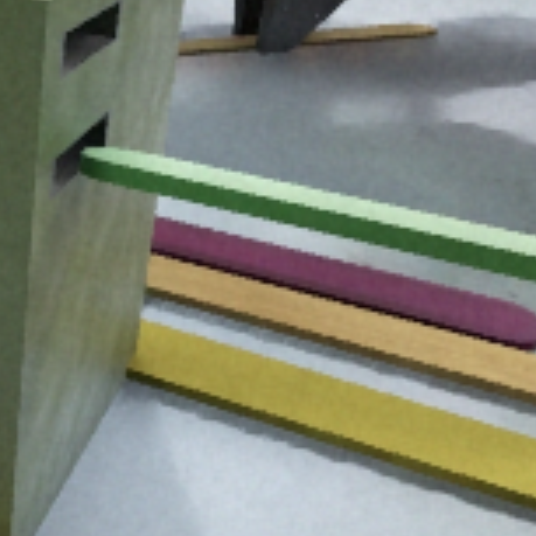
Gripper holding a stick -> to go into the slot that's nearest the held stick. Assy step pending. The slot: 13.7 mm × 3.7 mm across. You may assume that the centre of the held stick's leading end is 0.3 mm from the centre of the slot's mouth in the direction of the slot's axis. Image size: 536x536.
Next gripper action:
Twist the stick 16° counterclockwise, as seen from its tail end. Then guide it straight in.
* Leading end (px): (85, 157)
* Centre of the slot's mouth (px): (82, 152)
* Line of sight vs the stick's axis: 71°
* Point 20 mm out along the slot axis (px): (308, 201)
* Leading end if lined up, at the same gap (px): (84, 152)
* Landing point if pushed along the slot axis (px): (82, 157)
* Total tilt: 2°
